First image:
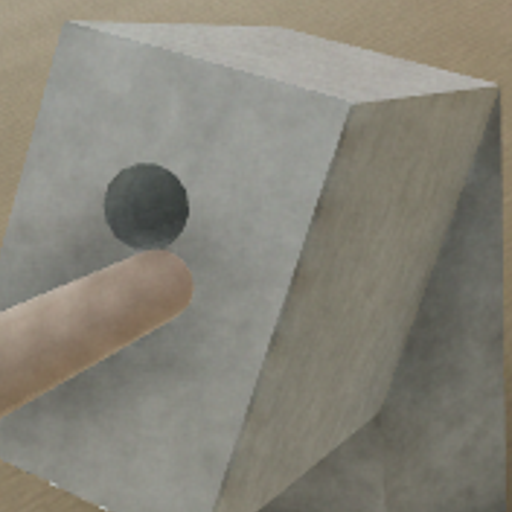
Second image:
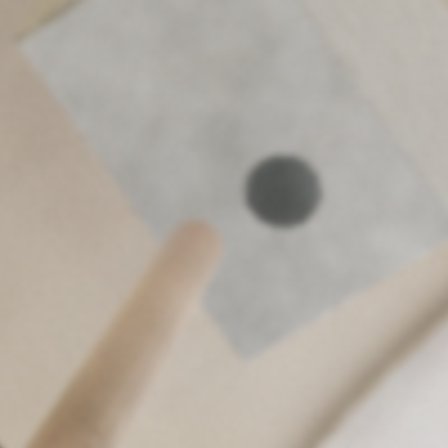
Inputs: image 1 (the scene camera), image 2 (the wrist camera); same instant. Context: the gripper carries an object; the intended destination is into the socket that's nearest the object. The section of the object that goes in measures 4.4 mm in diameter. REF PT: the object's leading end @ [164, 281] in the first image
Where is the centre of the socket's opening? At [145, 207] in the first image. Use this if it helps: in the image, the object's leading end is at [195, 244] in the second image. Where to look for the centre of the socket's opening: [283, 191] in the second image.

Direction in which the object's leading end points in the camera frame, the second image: [0.28, -0.30, 0.91]
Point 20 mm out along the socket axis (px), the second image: [257, 279]
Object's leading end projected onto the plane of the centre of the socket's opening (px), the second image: [208, 208]
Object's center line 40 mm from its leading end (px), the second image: [104, 398]
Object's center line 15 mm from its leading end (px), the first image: [38, 344]
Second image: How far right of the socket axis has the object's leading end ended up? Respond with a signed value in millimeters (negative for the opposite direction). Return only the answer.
-5
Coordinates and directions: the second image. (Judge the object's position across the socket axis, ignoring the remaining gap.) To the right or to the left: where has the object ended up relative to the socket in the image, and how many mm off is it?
To the left, 5 mm
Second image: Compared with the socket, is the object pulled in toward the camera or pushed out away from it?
Pushed out
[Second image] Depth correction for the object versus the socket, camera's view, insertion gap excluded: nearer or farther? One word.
nearer
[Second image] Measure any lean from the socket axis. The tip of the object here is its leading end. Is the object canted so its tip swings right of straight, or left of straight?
Right
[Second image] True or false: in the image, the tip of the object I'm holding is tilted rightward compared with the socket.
True
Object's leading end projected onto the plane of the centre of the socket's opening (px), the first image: [215, 263]
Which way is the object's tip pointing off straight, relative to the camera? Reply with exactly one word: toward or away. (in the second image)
away
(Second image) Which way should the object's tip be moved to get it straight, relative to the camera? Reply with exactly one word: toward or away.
toward
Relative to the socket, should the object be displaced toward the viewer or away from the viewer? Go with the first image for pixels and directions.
Away from the viewer
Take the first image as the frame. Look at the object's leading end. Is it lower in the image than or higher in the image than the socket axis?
Lower
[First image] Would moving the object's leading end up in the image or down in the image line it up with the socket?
Up
